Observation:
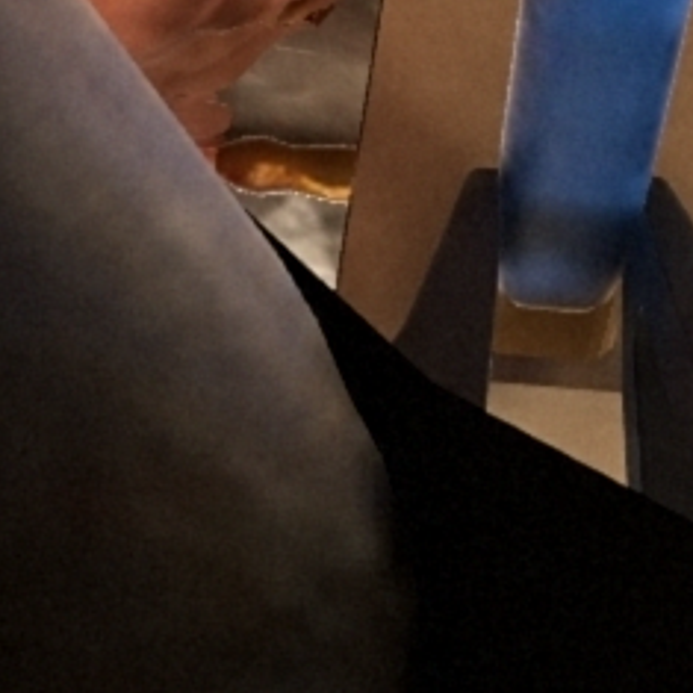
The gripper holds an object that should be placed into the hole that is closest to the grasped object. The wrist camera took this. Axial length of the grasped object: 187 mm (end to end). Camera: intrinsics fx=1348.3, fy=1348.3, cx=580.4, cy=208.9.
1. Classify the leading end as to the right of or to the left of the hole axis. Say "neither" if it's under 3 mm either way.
neither

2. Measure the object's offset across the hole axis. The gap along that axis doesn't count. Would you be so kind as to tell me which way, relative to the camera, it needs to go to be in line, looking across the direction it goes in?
Toward the camera

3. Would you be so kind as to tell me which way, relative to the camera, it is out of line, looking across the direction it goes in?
Away from the camera

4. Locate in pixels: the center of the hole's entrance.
(544, 315)

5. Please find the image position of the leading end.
(552, 292)

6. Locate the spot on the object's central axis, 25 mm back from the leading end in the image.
(571, 189)

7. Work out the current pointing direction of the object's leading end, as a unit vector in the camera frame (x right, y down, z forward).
[-0.10, 0.49, 0.86]

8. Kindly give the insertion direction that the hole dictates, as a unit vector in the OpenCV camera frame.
[-0.09, 0.49, 0.86]
